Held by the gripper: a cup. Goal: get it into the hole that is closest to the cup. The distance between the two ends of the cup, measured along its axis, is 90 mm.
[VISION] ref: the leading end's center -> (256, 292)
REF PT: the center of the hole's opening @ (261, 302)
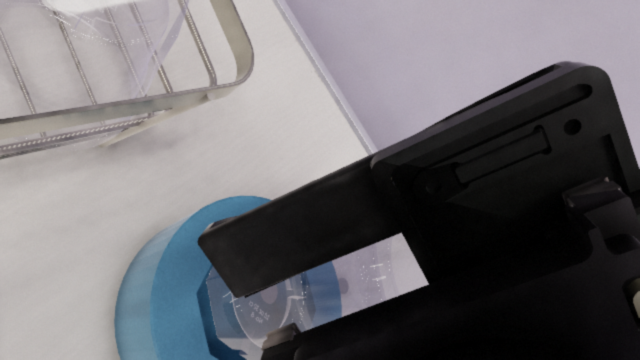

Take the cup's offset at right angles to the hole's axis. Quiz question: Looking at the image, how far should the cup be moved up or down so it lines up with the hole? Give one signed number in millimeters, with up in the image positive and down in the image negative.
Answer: -5.4 mm
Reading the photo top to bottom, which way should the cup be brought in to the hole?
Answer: Toward the bottom
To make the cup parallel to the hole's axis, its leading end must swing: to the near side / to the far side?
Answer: Far side
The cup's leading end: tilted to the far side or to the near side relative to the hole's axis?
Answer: Near side
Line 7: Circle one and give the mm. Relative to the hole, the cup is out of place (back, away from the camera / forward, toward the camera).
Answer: Forward, toward the camera, 15.2 mm
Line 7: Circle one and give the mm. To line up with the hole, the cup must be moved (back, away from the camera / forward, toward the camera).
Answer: Back, away from the camera, 15.2 mm
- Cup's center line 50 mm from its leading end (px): (340, 279)
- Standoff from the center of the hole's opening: 19.2 mm
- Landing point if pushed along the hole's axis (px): (237, 296)
